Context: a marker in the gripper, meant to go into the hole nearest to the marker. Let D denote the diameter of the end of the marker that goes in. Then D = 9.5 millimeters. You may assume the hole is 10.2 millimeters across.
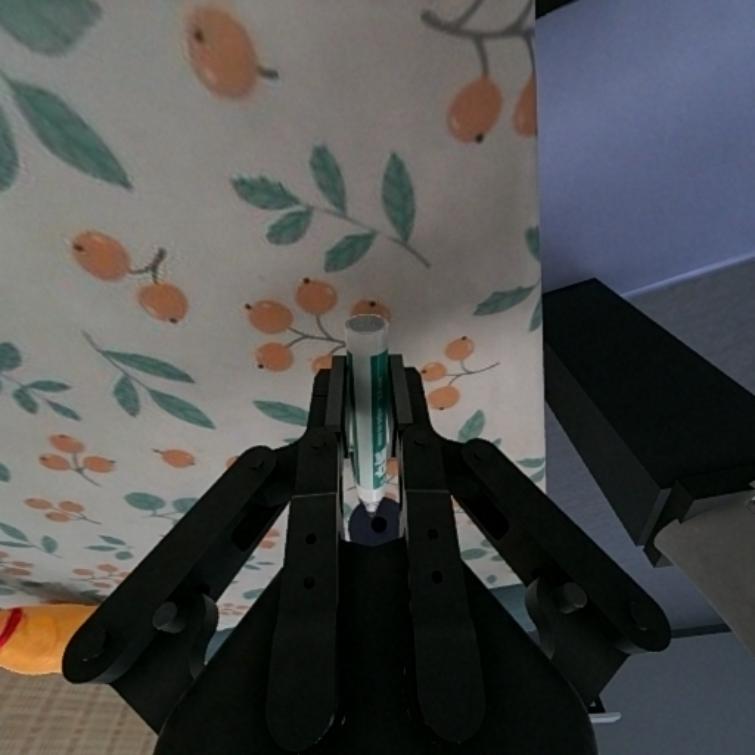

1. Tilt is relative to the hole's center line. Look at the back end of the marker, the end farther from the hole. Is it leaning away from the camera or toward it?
Away
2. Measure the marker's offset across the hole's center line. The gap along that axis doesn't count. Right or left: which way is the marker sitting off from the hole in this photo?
left
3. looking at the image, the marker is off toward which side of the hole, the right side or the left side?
the left side
